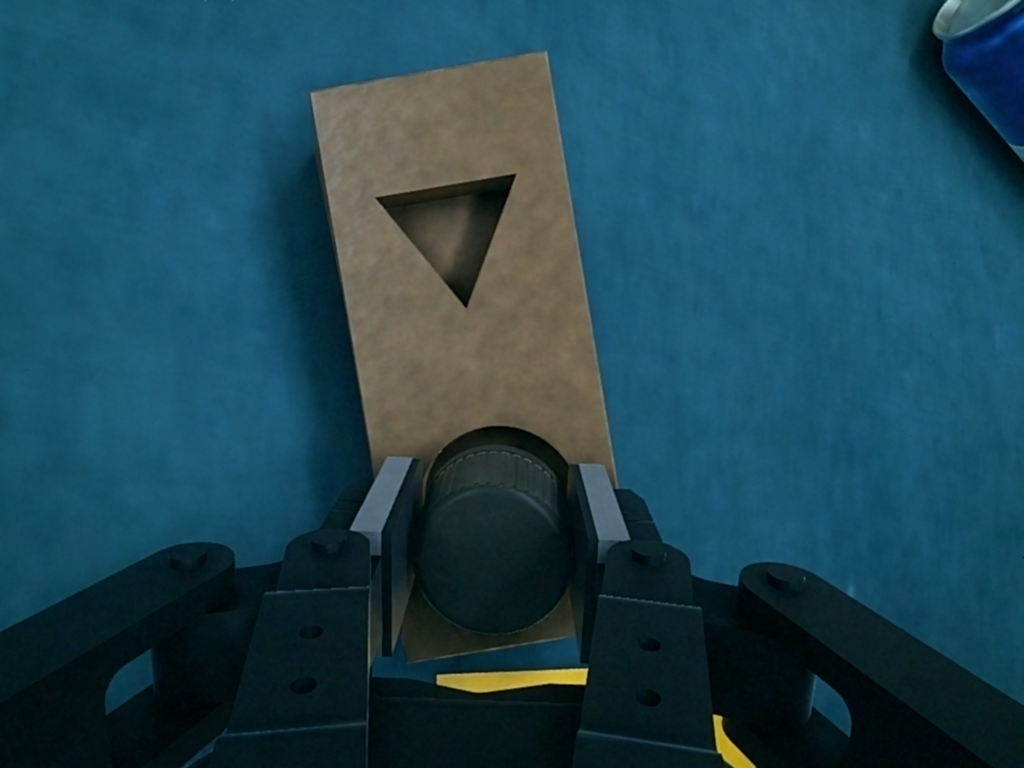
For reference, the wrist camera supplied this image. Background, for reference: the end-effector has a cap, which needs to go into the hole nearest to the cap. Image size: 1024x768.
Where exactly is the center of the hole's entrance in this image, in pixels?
(500, 511)

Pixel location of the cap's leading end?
(496, 516)

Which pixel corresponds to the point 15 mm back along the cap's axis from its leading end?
(493, 551)

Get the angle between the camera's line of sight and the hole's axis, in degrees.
11°

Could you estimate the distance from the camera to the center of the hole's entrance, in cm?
16.3 cm

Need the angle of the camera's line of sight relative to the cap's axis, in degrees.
26°

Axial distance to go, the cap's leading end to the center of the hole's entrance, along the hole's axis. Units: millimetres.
Hard to tell when looking along the axis: probably 0 to 12 mm. A look from the side would settle it.

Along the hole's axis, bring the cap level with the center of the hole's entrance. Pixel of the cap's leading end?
(497, 510)

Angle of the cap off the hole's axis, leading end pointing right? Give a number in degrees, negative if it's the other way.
1

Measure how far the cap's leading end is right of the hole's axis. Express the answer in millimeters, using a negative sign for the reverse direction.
-1

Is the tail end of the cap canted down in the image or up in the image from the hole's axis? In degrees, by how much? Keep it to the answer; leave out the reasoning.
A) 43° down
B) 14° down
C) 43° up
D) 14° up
B

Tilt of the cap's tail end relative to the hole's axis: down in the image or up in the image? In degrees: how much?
Down, 14°
